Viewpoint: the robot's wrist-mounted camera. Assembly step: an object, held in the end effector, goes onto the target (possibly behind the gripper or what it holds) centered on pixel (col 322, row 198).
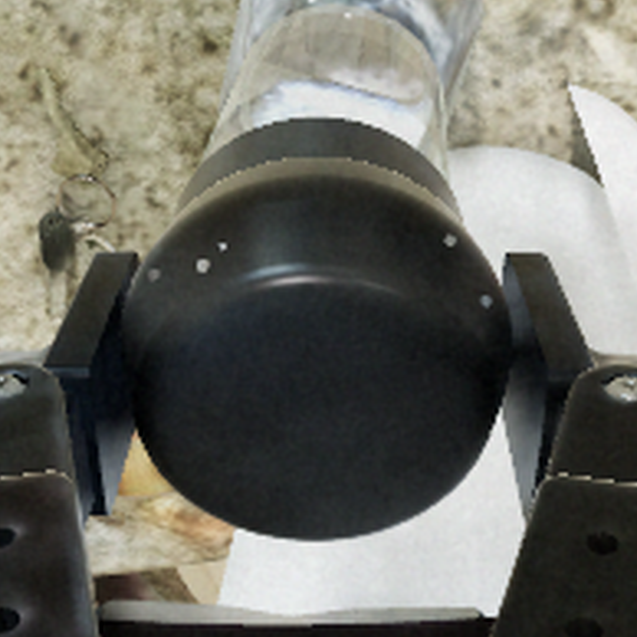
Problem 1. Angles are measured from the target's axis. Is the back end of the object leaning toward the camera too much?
Yes
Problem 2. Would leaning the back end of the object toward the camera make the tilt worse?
Yes
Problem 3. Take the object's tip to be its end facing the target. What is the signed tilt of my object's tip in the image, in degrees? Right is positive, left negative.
-4.6°
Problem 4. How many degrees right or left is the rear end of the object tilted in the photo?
4.6° right.
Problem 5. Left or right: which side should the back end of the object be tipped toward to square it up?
Left
